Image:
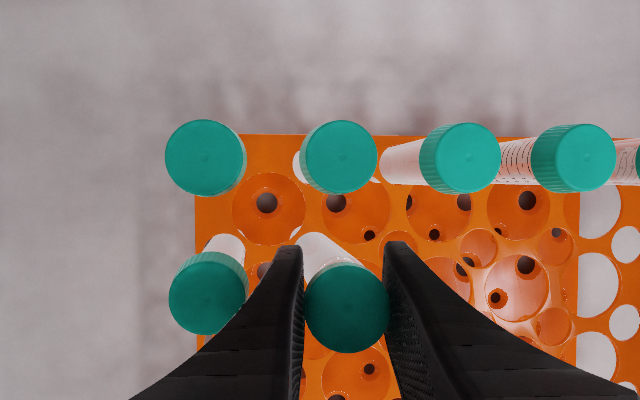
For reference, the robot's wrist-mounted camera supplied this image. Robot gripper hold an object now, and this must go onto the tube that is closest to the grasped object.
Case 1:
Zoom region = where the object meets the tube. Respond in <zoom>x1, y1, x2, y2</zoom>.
<zoom>270, 230, 410, 370</zoom>
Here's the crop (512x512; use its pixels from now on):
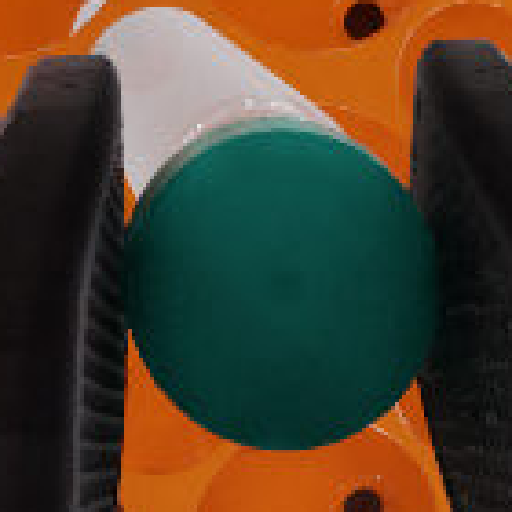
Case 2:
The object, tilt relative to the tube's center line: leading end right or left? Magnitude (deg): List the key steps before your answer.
Leading end at [274, 272]
10 mm back along its center line: [283, 287]
If it were straight, that would be at [304, 316]
The difference has a component of 20.9 px left
At about 15.56 px/mm, that's 20.9 / 15.56 = 1.3 mm
Its tail end leans asin(1.3 / 10) = 7° that way, so its leading end points right
Answer: Right, 7°
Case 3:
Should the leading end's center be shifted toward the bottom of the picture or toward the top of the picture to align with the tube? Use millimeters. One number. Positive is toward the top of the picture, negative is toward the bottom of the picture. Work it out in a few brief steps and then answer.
Leading end at [274, 272], tube at [261, 202]
Gap along the axis ≈ 9.5 mm
Pushed straight on, it lands at [249, 237]
Its miss has a component of 33.9 px toward the bottom of the picture
Scale that way ≈ 13.2 px/mm
Offset = 33.9 / 13.2 = 2.6 mm
Answer: 2.6
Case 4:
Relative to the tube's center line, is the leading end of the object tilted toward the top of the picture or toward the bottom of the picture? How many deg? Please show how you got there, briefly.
Leading end at [274, 272]
10 mm back along its center line: [283, 287]
If it were straight, that would be at [304, 316]
The difference has a component of 29.0 px toward the top of the picture
At about 15.64 px/mm, that's 29.0 / 15.64 = 1.9 mm
Its tail end leans asin(1.9 / 10) = 11° that way, so its leading end points toward the bottom of the picture
Answer: Down, 11°
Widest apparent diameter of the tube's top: 221 px
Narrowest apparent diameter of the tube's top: 212 px
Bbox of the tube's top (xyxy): [151, 95, 366, 311]
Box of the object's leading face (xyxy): [120, 117, 427, 431]
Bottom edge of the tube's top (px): [260, 312]
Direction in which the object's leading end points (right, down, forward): [0.00, 0.14, 0.99]
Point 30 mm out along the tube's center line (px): [358, 328]
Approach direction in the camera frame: [-0.14, -0.05, 0.99]
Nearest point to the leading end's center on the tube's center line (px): [286, 235]
